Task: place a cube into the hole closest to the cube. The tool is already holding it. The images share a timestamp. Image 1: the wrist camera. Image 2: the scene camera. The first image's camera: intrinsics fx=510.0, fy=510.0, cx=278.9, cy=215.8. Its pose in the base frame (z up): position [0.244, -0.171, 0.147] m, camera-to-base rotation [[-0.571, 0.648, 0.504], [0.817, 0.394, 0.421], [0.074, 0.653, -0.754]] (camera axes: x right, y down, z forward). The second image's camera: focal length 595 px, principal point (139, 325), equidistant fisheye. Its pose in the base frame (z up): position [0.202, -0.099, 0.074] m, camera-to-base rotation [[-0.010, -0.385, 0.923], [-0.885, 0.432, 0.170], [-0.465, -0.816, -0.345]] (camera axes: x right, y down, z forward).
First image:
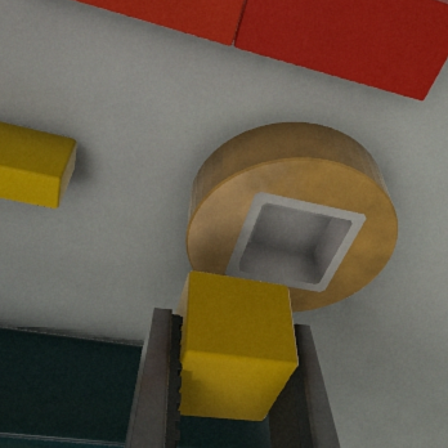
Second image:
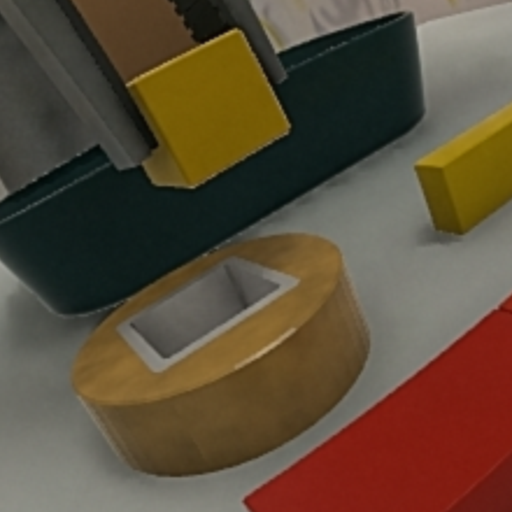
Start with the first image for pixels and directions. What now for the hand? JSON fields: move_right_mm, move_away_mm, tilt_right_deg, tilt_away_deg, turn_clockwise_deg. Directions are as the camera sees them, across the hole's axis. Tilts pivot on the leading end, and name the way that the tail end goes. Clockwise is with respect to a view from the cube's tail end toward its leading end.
{"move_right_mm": 22.4, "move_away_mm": 4.2, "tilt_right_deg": -1, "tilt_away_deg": -1, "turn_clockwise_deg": 0}
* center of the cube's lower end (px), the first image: (226, 308)
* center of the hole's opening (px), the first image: (293, 246)
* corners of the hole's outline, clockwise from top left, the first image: (263, 201), (353, 221), (318, 284), (236, 270)
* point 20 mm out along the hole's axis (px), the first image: (299, 290)
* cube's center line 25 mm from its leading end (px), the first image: (228, 385)
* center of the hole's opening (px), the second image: (199, 306)
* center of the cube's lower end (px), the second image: (219, 159)
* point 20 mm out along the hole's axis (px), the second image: (162, 235)
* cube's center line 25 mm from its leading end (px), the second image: (171, 70)
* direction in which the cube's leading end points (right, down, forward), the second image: [0.48, 0.81, 0.34]
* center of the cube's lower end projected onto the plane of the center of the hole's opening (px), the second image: (266, 258)
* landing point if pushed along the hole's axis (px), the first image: (227, 242)
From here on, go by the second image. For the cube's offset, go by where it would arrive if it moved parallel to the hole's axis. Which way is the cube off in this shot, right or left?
It's off to the right.
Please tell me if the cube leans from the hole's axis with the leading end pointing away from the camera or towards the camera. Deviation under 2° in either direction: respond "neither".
neither
